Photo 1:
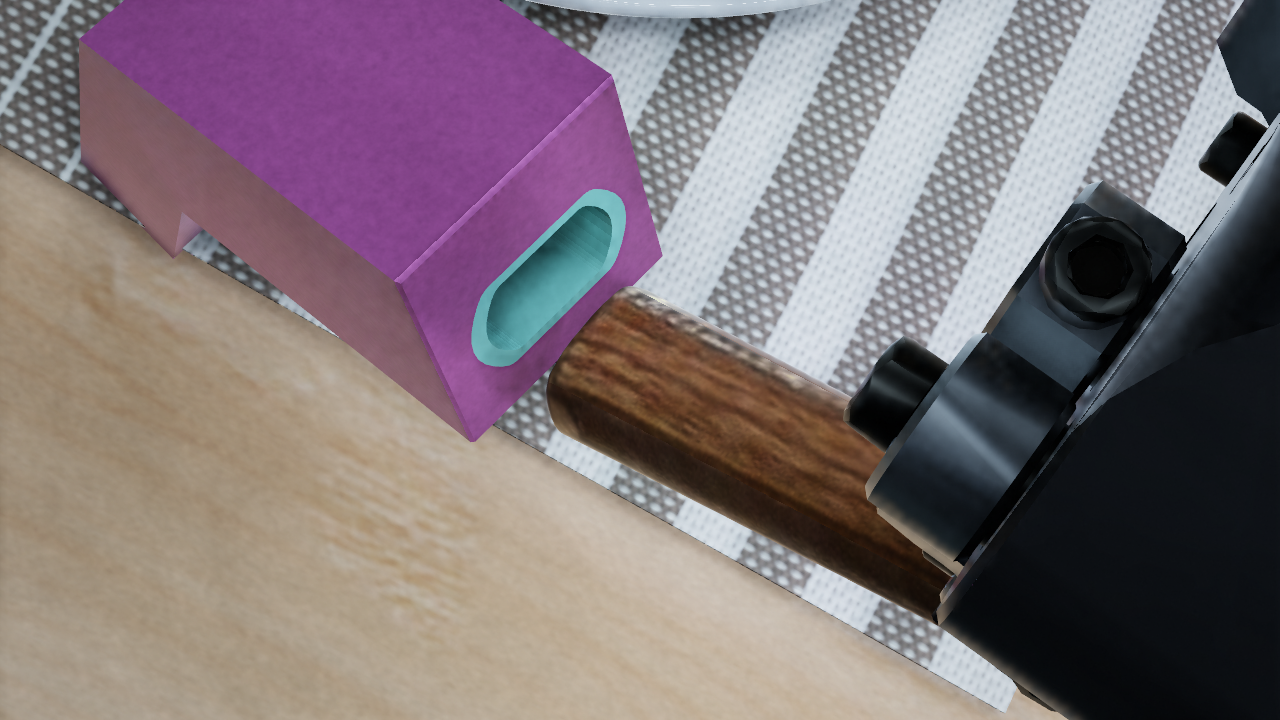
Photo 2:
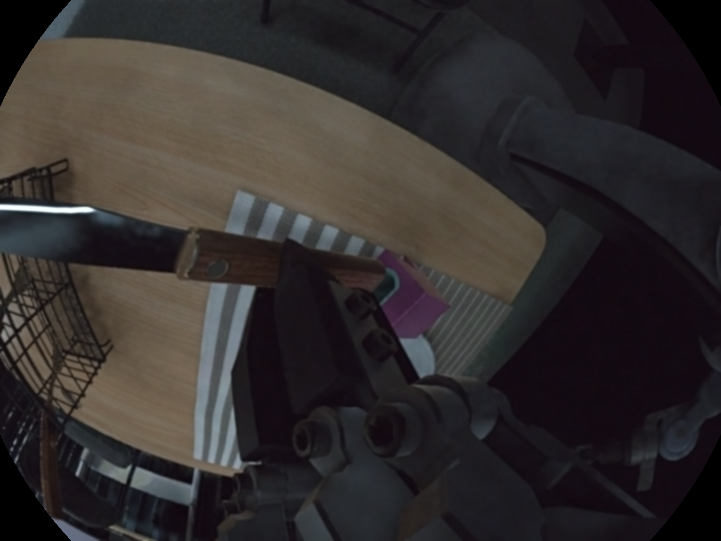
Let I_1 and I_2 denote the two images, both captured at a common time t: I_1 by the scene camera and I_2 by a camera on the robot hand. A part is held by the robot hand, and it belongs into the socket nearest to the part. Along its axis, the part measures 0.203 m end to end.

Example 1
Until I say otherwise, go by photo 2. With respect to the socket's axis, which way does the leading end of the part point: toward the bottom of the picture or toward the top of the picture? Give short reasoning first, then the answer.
Leading end at (372, 276)
50 mm back along its center line: (307, 268)
If it were straight, that would be at (308, 247)
The difference has a component of 19.1 px toward the bottom of the picture
At about 2.68 px/mm, that's 19.1 / 2.68 = 7.1 mm
Its rear end leans asin(7.1 / 50) = 8° that way, so its leading end points toward the top of the picture
So: Up
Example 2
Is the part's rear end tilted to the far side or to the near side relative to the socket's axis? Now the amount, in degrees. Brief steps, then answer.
If it were straight, the part would be seen about 32° from end-on
It's seen about 29° from end-on
Its rear end leans 32 - 29 = 3° to the near side, so its leading end points to the far side
So: Near side, 3°
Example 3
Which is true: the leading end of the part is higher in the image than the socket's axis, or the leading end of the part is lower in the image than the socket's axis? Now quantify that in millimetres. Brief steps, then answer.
Leading end at (372, 276), socket at (379, 288)
Gap along the axis ≈ 8.9 mm
Pushed straight in, it lands at (380, 280)
Its miss has a component of 8.1 px toward the top of the picture
Scale that way ≈ 1.82 px/mm
Offset = 8.1 / 1.82 = 4.5 mm
So: Higher, 4.5 mm
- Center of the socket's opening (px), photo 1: (550, 278)
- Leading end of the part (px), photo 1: (587, 352)
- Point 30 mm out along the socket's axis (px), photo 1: (740, 418)
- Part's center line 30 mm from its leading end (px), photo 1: (794, 460)
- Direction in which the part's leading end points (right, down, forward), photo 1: [-0.76, -0.39, 0.52]
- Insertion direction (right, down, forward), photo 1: [-0.72, -0.53, 0.45]
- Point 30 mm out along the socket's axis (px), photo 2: (348, 276)
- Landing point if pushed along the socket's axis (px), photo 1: (534, 312)
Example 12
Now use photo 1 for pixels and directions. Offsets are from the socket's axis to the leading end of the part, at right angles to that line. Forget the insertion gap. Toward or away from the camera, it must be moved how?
Toward the camera
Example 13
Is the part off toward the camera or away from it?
away
